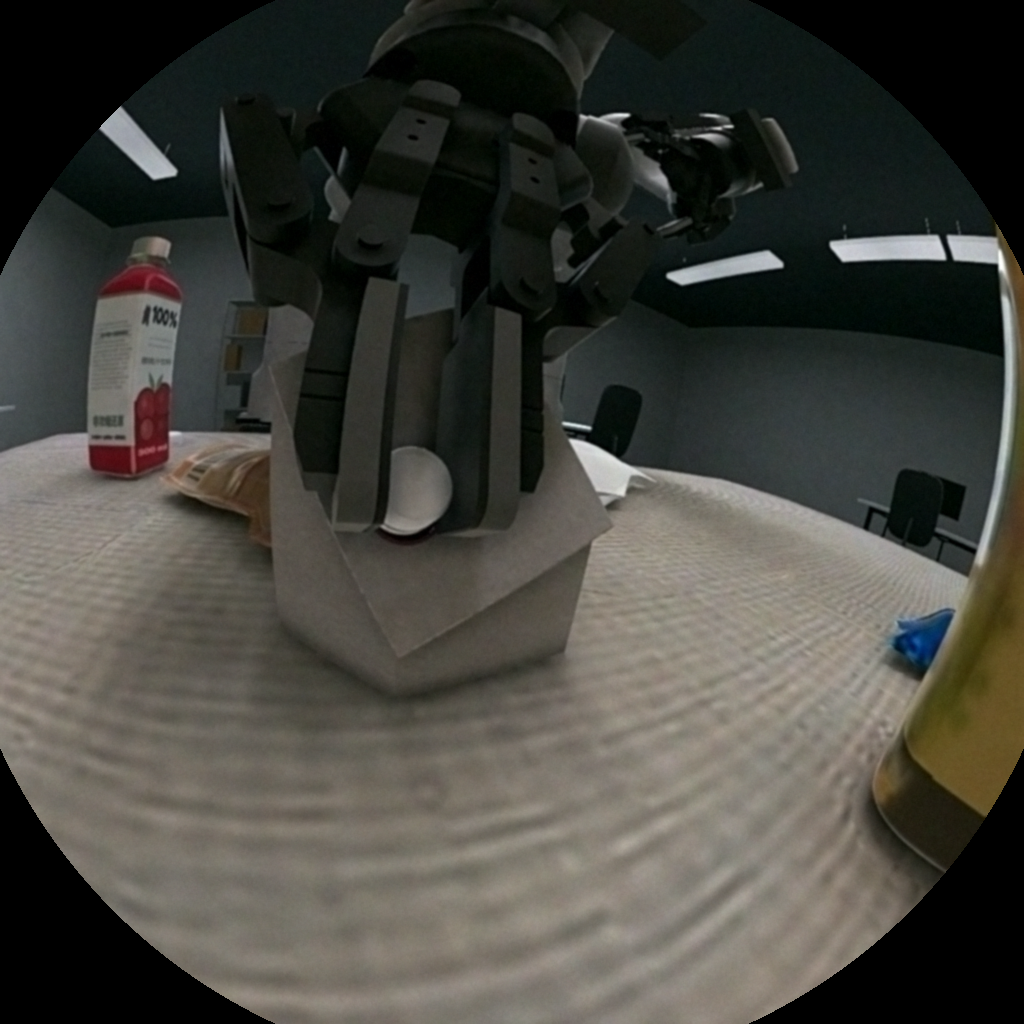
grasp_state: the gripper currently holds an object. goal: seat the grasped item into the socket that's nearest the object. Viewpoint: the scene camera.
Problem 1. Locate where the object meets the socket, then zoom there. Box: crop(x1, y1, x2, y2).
crop(320, 450, 460, 590)
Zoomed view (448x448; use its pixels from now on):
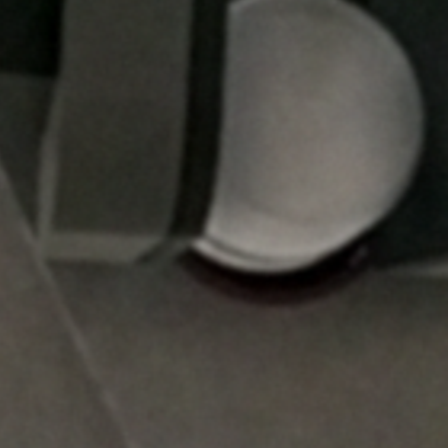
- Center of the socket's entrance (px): x=274, y=177
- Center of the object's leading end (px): x=263, y=148
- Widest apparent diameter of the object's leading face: 245 px
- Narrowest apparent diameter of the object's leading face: 230 px
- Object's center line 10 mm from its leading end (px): x=307, y=106
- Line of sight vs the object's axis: 18°
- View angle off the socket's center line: 14°
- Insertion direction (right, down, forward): [-0.36, 0.20, 0.91]
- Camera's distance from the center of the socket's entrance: 8.1 cm
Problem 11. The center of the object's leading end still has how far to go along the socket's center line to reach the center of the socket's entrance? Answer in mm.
Can't tell exactly when looking along the axis: probably 7 to 18 mm. A look from the side would help.
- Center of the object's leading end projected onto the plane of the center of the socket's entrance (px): x=249, y=185
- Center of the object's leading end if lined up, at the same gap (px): x=292, y=140
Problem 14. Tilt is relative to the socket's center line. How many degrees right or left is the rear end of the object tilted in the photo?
7° right.
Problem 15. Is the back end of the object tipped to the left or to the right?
right
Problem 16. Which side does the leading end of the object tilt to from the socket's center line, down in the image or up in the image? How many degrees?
Up, 1°
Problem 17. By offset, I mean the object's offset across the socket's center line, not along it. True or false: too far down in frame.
True
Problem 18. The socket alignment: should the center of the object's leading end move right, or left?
Right
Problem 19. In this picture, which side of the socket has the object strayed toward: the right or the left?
It has strayed toward the left.
